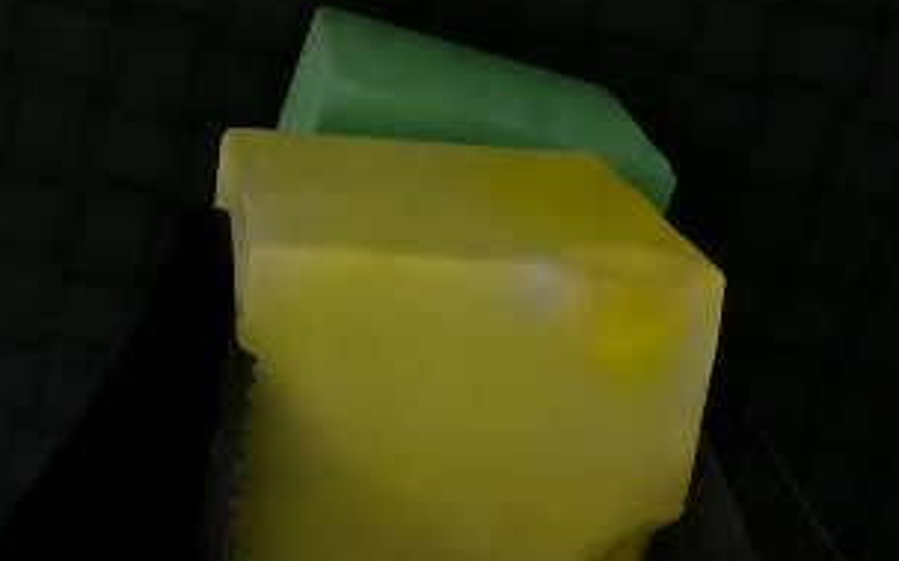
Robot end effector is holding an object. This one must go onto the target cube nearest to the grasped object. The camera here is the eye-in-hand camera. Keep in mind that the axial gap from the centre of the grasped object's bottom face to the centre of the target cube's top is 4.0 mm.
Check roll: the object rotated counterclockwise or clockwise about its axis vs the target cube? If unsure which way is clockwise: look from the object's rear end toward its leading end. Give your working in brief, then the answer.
Across its leading end, its midline runs from [206, 298] to [577, 321]
Matched to the target cube, that would run from [213, 261] to [567, 356]
So it's rolled about 12° counterclockwise
=> Counterclockwise

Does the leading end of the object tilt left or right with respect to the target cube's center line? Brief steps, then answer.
Leading end at [394, 310]
30 mm back along its center line: [447, 447]
If it were straight, that would be at [418, 459]
The difference has a component of 31.2 px right
At about 13.2 px/mm, that's 31.2 / 13.2 = 2.4 mm
Its rear end leans asin(2.4 / 30) = 5° that way, so its leading end points left
=> Left

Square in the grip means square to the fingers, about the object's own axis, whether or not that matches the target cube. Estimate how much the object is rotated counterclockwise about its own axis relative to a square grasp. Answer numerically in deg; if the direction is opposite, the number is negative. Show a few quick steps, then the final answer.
Across its leading end, its midline runs from [206, 298] to [577, 321]
Square in the fingers, that would run from [213, 262] to [568, 355]
So it's rolled about 11° counterclockwise
=> +11

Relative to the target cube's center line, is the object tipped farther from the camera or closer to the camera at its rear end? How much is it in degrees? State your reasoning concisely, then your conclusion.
If it were straight, the object would be seen about 23° from end-on
It's seen about 22° from end-on
Its rear end leans 23 - 22 = 1° closer to the camera, so its leading end points farther from the camera
=> Closer, 1°
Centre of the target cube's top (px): [451, 288]
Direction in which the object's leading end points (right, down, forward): [-0.08, -0.28, 0.96]
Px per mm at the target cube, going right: 10.5
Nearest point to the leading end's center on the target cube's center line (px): [455, 304]
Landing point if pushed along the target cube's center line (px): [391, 293]
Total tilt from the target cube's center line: 5°
